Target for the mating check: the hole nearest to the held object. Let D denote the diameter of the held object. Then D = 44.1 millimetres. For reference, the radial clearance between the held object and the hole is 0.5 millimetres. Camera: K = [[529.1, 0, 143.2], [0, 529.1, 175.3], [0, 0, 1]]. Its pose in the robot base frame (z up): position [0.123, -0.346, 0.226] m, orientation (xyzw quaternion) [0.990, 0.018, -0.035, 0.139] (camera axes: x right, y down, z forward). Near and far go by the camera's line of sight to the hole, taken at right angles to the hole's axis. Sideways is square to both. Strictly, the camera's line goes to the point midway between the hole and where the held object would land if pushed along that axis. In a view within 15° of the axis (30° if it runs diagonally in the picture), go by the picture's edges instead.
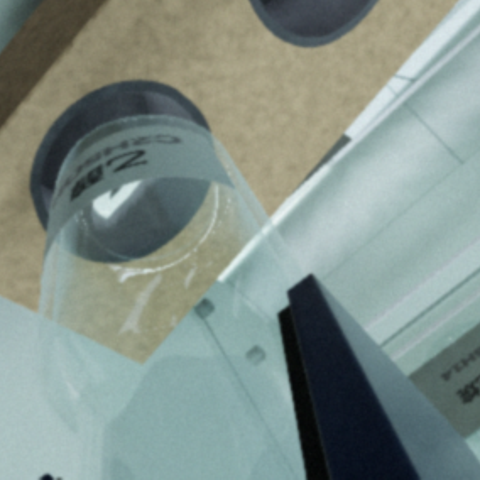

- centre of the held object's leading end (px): x=146, y=198
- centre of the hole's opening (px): x=129, y=178
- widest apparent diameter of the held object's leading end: 181 px
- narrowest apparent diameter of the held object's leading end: 160 px
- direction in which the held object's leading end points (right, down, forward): [-0.10, -0.43, 0.90]
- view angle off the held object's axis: 28 degrees
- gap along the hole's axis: 0.0106 m
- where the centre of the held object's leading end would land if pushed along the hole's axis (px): x=130, y=180
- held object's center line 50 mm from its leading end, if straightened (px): x=270, y=331
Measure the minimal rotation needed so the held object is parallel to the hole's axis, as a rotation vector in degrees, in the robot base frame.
[0, 17, 3]
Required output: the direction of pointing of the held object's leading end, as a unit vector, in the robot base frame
[-0.18, 0.16, -0.97]
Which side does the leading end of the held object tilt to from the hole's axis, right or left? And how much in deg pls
right, 14 degrees
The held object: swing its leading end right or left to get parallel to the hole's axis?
left
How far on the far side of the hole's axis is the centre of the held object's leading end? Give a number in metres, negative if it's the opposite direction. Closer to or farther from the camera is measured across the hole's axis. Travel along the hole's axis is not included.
+0.0007
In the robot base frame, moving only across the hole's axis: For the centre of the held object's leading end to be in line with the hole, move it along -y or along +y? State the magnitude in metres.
+y, 0.0007 m
